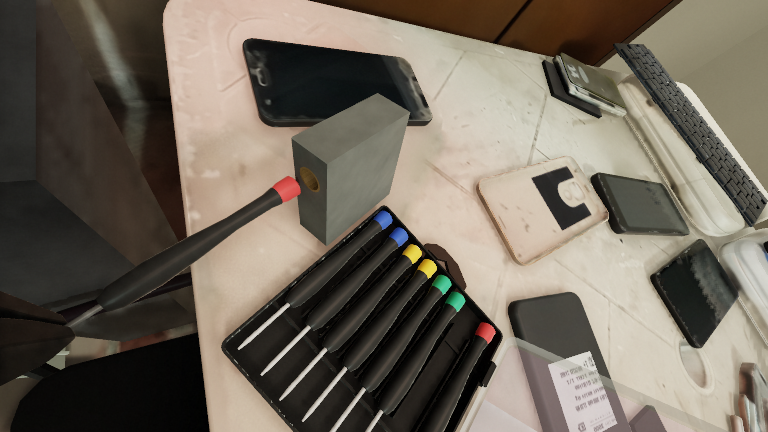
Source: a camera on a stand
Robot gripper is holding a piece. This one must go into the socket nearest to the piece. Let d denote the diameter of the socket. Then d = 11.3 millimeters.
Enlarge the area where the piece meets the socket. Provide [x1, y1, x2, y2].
[220, 110, 340, 230]
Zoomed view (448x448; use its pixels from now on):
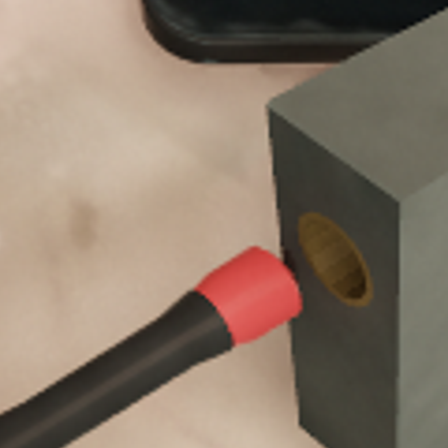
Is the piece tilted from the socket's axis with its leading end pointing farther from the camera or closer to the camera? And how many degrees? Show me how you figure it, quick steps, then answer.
If it were straight, the piece would be seen about 66° from end-on
It's seen about 66° from end-on
Its back end leans 66 - 66 = 0°
Final answer: 0 degrees
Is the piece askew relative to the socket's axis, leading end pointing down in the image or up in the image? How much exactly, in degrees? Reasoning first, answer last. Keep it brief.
Leading end at (278,277)
30 mm back along its center line: (75,405)
If it were straight, that would be at (74,404)
The difference has a component of 0.6 px down in the image
At about 8.94 px/mm, that's 0.6 / 8.94 = 0.1 mm
Its back end leans asin(0.1 / 30) = 0° that way
Final answer: 0 degrees
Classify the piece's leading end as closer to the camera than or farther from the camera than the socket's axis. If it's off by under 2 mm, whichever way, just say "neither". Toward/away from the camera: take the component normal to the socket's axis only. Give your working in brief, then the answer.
Leading end at (278,277), socket at (334,260)
Gap along the axis ≈ 3.5 mm
Pushed straight in, it lands at (299,264)
Its miss has a component of 31.4 px farther from the camera
Scale that way ≈ 3.45 px/mm
Offset = 31.4 / 3.45 = 9.1 mm
Final answer: Farther
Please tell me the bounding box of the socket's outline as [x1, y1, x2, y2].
[303, 220, 366, 299]
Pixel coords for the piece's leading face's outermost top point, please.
(254,242)
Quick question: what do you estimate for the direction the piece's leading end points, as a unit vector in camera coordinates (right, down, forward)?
[0.62, -0.55, 0.56]
